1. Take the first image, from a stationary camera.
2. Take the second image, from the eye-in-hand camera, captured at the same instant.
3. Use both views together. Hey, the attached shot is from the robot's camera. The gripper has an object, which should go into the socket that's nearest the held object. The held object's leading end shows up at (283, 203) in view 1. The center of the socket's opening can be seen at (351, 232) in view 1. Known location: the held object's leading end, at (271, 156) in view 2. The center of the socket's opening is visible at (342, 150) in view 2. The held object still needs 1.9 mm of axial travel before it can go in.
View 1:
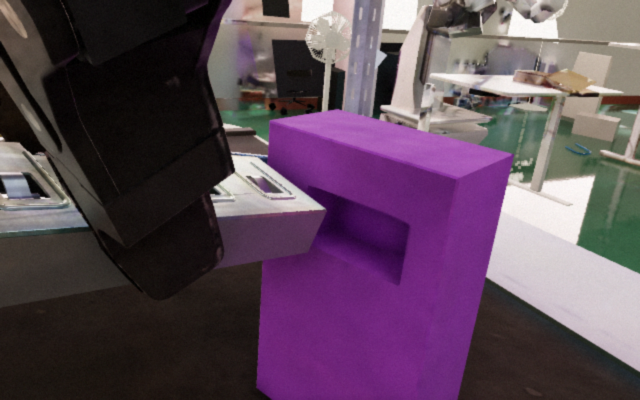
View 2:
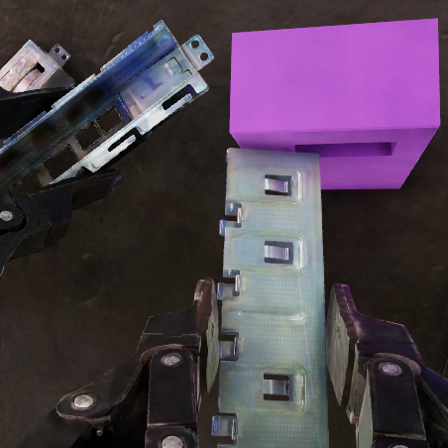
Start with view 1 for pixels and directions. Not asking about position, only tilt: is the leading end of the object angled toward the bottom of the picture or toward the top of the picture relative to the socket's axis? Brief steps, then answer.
Leading end at (283, 203)
50 mm back along its center line: (136, 212)
If it were straight, that would be at (131, 253)
The difference has a component of 34.8 px toward the top of the picture
At about 4.39 px/mm, that's 34.8 / 4.39 = 7.9 mm
Its tail end leans asin(7.9 / 50) = 9° that way, so its leading end points toward the bottom of the picture
Answer: Down
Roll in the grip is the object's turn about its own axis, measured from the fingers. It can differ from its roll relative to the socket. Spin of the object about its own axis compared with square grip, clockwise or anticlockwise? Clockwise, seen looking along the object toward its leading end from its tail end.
Clockwise
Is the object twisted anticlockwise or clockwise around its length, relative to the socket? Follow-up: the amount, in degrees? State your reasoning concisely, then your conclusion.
Across its leading end, its midline runs from (274, 223) to (292, 181)
Matched to the socket, that would run from (278, 226) to (288, 179)
So it's rolled about 14° clockwise
Answer: Clockwise, 14 degrees
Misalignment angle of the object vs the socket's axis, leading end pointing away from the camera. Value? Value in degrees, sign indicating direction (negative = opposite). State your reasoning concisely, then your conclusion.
If it were straight, the object would be seen about 48° from end-on
It's seen about 41° from end-on
Its tail end leans 48 - 41 = 7° nearer to the camera, so its leading end points further from the camera
Answer: 7
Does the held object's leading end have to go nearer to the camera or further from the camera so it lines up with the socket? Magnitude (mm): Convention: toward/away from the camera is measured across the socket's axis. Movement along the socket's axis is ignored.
Nearer, 19.4 mm
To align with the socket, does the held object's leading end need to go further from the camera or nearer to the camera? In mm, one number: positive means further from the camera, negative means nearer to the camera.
-19.4
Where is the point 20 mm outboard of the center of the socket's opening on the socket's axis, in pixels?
(302, 254)
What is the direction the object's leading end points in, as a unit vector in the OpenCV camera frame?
[0.60, -0.04, 0.80]
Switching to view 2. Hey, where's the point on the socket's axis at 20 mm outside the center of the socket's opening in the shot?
(342, 207)
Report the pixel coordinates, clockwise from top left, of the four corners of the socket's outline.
(288, 144), (397, 141), (391, 155), (293, 157)
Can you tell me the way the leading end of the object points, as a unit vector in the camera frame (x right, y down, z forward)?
[0.04, -0.95, 0.32]
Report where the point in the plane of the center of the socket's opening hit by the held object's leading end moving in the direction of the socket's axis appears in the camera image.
(271, 151)
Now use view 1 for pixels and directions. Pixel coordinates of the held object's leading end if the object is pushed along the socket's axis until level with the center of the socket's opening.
(288, 201)
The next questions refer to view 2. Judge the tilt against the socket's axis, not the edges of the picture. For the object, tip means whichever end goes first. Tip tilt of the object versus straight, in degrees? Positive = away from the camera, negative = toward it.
+12°
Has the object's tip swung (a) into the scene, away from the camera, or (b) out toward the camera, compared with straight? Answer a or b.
a
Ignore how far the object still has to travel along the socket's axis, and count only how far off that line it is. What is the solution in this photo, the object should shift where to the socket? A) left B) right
B
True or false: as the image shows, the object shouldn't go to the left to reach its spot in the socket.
True
